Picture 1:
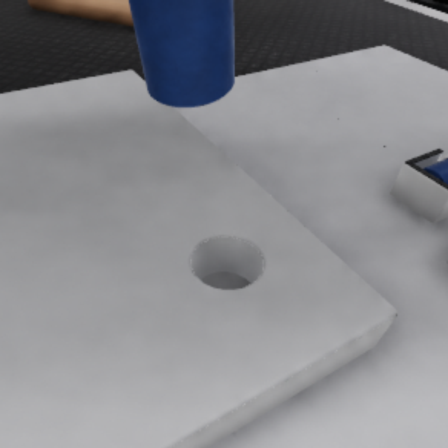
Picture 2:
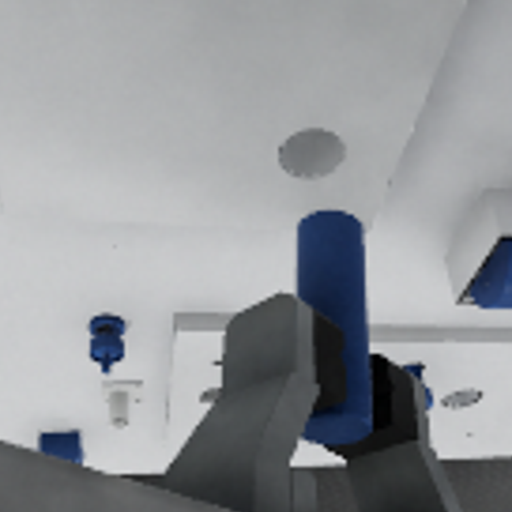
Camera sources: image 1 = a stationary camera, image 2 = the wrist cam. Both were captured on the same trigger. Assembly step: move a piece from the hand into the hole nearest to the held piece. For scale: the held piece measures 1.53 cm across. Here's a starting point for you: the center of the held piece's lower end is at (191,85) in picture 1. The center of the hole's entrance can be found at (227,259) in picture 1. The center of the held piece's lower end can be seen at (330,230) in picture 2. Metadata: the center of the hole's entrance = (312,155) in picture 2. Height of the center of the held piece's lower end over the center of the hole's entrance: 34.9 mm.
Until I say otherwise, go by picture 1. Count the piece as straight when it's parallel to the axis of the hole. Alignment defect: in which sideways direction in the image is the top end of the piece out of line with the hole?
Left
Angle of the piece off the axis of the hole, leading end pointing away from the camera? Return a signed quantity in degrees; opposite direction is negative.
5
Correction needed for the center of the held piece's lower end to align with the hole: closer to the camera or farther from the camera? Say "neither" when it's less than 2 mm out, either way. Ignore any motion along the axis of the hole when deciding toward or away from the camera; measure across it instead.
Closer
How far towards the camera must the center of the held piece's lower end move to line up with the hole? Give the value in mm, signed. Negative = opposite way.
8.4
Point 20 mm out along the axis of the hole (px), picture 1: (232,187)
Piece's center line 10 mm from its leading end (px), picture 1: (183,17)
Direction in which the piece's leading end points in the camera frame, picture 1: [0.06, 0.56, 0.83]
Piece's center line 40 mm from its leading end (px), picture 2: (332,388)
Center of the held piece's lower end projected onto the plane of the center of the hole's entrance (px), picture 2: (311,121)
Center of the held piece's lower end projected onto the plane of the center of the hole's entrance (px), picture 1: (194,234)
